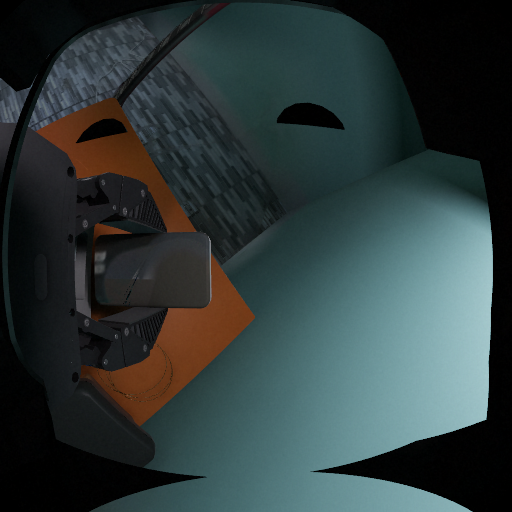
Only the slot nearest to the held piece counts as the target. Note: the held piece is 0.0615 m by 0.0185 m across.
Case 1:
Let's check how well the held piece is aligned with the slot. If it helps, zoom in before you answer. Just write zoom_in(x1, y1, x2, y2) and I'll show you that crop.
zoom_in(50, 160, 240, 350)
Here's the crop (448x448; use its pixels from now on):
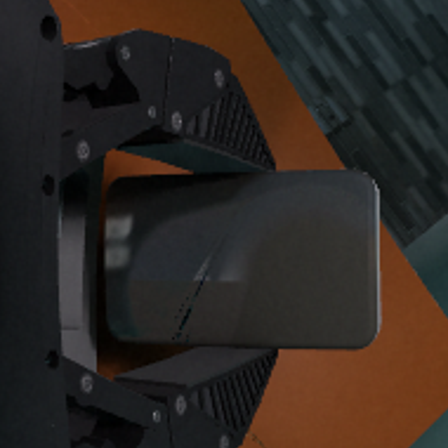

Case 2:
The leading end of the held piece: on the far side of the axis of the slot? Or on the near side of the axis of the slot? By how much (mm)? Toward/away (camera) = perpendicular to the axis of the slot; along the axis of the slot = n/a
near side, 3.3 mm

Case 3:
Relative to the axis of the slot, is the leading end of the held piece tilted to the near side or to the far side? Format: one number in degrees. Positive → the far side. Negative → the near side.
+9

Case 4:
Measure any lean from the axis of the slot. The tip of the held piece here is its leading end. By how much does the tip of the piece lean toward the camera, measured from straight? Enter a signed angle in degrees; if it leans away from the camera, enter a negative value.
-9°

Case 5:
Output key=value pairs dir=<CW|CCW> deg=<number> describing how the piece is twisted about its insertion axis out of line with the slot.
dir=CCW deg=7

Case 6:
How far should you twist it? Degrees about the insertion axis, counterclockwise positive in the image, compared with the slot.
-7

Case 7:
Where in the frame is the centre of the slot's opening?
(72, 246)

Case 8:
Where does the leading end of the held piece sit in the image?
(114, 258)

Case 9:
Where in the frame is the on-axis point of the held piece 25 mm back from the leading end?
(168, 259)

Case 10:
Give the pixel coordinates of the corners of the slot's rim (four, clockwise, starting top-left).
(67, 158), (89, 173), (82, 330), (57, 329)

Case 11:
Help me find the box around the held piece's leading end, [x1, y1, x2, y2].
[103, 184, 127, 333]

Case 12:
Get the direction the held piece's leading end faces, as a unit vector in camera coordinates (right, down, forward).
[-0.99, 0.01, -0.10]

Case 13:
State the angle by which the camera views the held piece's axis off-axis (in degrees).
58 deg

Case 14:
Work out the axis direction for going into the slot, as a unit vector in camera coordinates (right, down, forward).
[-0.97, 0.00, -0.25]

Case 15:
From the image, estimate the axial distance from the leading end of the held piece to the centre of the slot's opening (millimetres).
21.1 mm

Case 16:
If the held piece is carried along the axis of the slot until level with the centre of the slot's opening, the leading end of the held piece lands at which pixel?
(68, 258)
